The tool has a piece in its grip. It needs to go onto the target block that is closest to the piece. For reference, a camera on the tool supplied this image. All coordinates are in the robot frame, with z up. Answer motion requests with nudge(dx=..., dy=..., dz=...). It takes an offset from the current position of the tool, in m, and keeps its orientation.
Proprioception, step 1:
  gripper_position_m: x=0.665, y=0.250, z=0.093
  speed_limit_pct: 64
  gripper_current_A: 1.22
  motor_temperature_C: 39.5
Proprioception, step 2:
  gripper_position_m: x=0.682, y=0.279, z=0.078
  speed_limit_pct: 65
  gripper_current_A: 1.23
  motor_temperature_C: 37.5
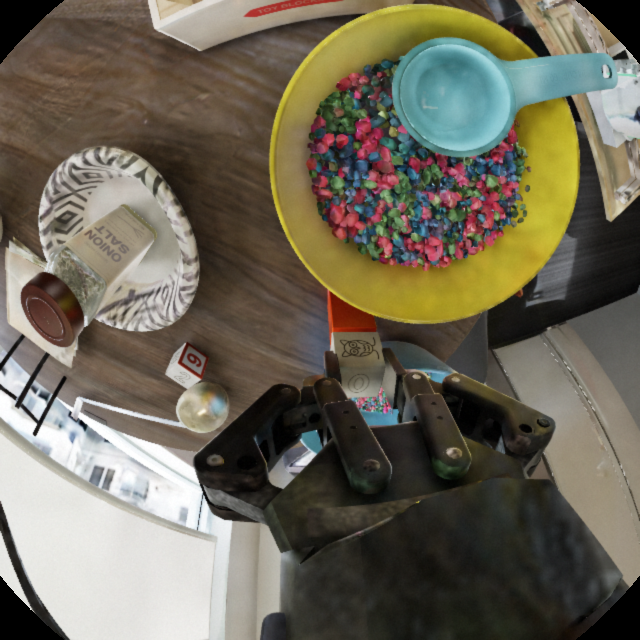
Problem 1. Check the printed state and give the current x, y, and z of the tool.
x=0.682, y=0.279, z=0.078
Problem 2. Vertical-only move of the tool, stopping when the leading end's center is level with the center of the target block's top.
nudge(dx=0.000, dy=0.000, dz=-0.002)
